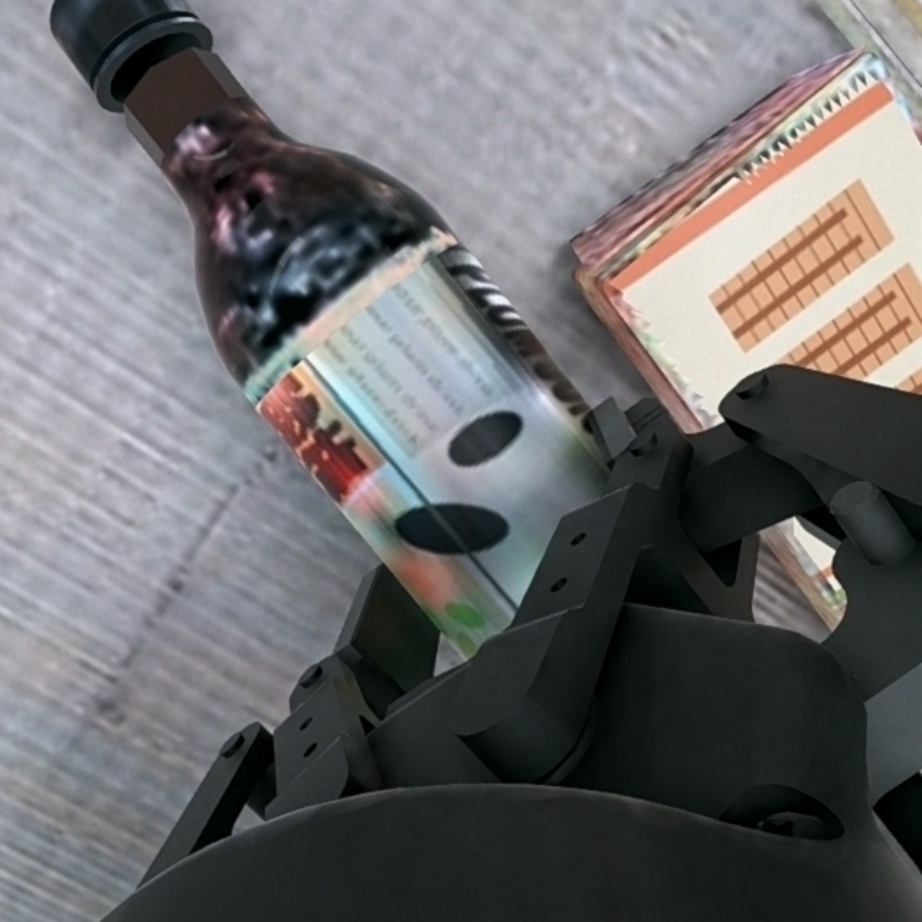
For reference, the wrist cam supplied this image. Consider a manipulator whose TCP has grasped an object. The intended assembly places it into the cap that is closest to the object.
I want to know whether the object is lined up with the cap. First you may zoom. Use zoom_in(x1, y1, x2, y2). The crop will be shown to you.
zoom_in(0, 0, 570, 570)
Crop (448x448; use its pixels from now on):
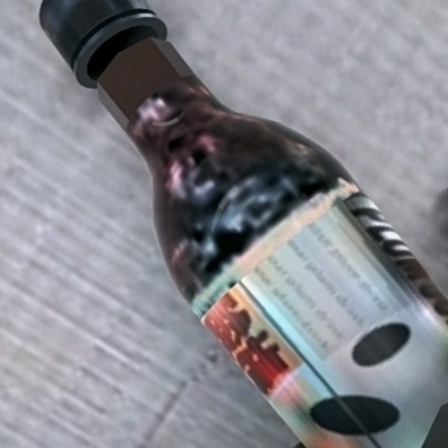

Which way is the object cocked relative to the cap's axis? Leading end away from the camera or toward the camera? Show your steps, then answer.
If it were straight, the object would be seen about 67° from end-on
It's seen about 66° from end-on
Its tail end leans 67 - 66 = 1° toward the camera, so its leading end points away from the camera
=> away

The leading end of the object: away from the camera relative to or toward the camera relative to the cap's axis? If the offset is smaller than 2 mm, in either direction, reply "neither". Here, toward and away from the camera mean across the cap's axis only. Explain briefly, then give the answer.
Leading end at [134, 70], cap at [123, 54]
Gap along the axis ≈ 11.4 mm
Pushed straight in, it lands at [107, 33]
Its miss has a component of 25.8 px toward the camera
Scale that way ≈ 1.79 px/mm
Offset = 25.8 / 1.79 = 14.4 mm
=> toward

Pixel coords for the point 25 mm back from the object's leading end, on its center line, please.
[194, 145]

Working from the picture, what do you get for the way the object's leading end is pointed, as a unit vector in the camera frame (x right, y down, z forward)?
[-0.62, -0.77, -0.15]

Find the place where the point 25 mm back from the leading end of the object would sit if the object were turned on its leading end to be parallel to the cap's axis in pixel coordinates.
[189, 149]
